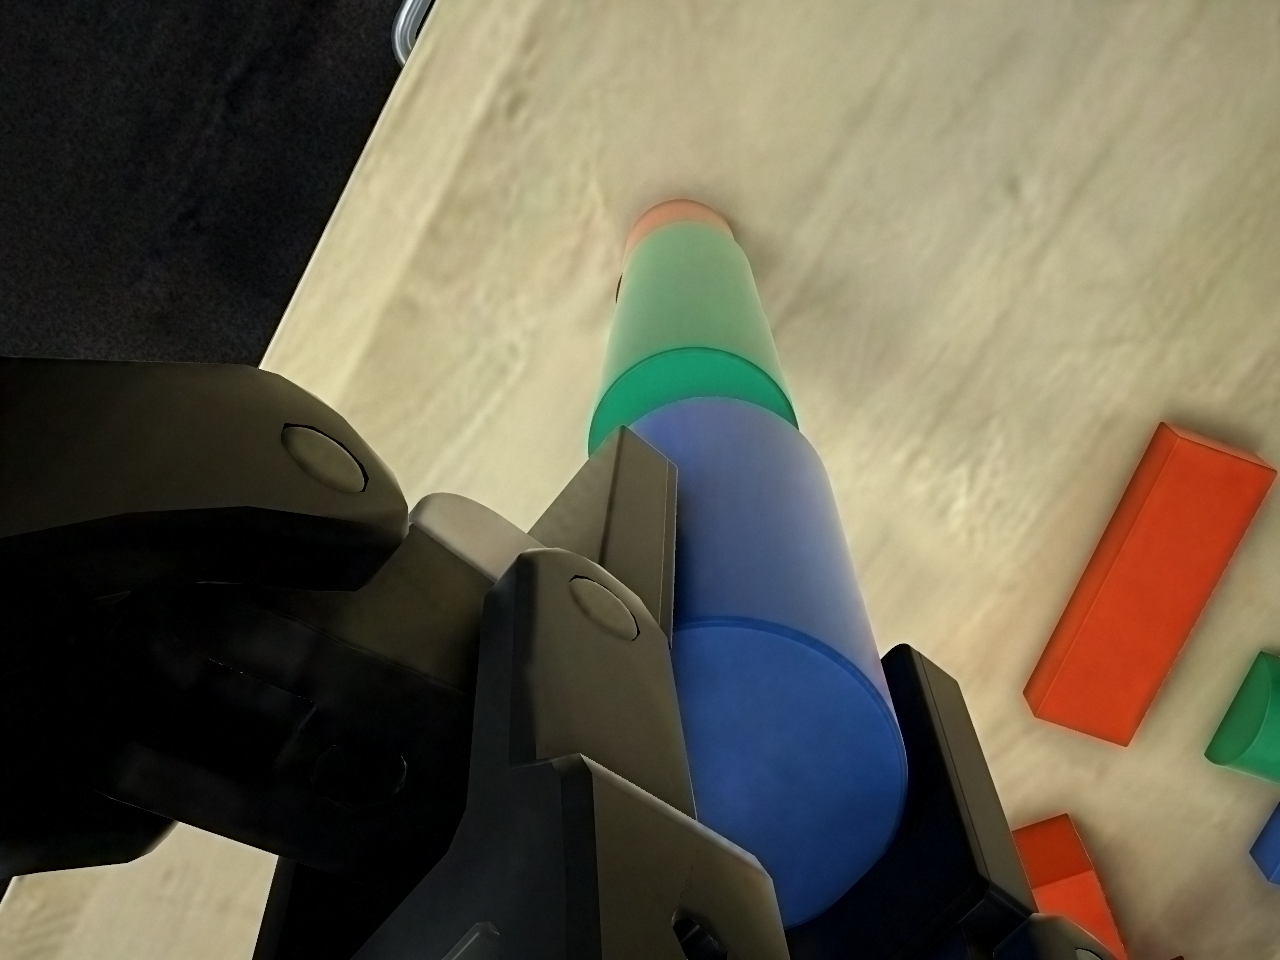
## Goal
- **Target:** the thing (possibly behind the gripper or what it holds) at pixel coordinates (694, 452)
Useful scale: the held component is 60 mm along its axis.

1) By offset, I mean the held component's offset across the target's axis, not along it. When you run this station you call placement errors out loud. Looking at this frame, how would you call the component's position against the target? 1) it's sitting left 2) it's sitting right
2
